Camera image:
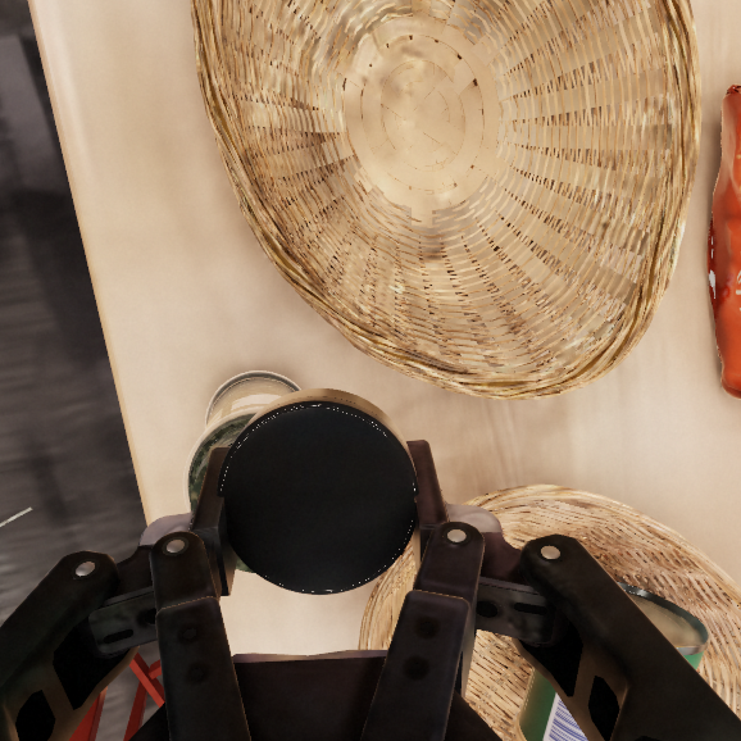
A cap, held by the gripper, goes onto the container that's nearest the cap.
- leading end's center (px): [321, 478]
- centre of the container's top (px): [263, 506]
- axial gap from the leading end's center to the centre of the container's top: 1.15 cm
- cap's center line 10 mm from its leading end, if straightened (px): [325, 490]
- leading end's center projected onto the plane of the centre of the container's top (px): [317, 467]
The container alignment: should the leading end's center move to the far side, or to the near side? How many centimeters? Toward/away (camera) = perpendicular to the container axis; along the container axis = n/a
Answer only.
0.85 cm to the far side
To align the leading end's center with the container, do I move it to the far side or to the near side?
far side
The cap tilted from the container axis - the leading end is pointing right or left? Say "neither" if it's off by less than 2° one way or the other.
right
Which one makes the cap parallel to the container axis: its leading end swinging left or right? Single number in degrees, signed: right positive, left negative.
-9
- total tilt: 9°
